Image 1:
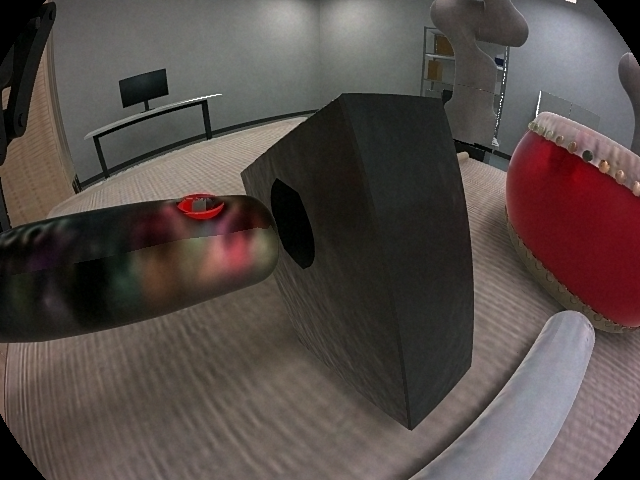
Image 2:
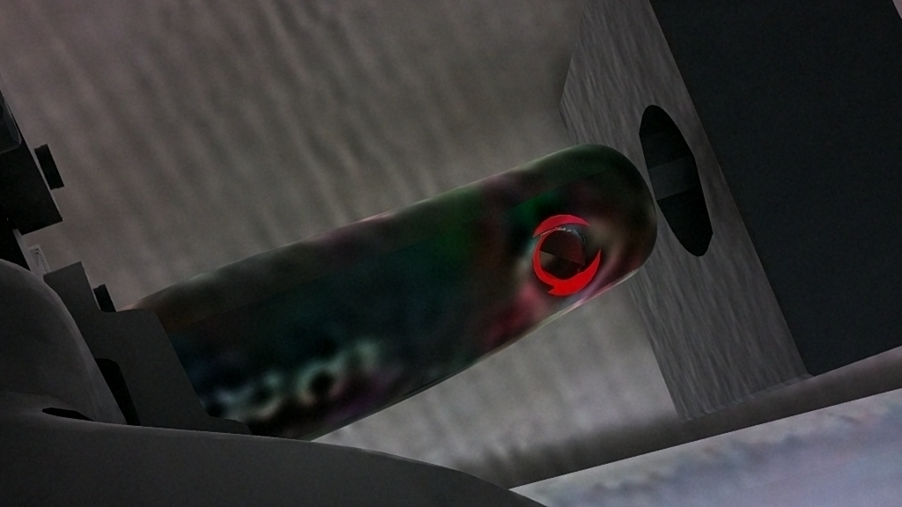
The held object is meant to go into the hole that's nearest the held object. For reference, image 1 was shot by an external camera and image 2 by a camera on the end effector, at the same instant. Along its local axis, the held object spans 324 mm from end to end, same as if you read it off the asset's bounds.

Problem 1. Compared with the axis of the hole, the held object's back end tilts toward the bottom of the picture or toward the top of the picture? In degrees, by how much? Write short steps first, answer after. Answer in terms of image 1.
Leading end at (269, 232)
50 mm back along its center line: (105, 274)
If it were straight, that would be at (118, 293)
The difference has a component of 21.5 px toward the top of the picture
At about 3.71 px/mm, that's 21.5 / 3.71 = 5.8 mm
Its back end leans asin(5.8 / 50) = 7° that way, so its leading end points toward the bottom of the picture
Answer: up, 7°

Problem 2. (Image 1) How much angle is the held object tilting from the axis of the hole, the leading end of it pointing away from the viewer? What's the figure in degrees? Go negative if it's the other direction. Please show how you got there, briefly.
If it were straight, the held object would be seen about 73° from end-on
It's seen about 65° from end-on
Its back end leans 73 - 65 = 8° toward the viewer, so its leading end points away from the viewer
Answer: 8
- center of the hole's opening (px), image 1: (290, 225)
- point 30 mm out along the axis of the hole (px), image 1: (200, 259)
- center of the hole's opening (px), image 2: (673, 180)
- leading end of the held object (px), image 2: (634, 194)
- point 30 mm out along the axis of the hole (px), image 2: (514, 234)
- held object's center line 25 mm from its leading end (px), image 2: (511, 251)
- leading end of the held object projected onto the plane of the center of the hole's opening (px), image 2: (674, 181)
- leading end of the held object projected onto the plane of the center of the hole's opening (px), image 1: (290, 224)
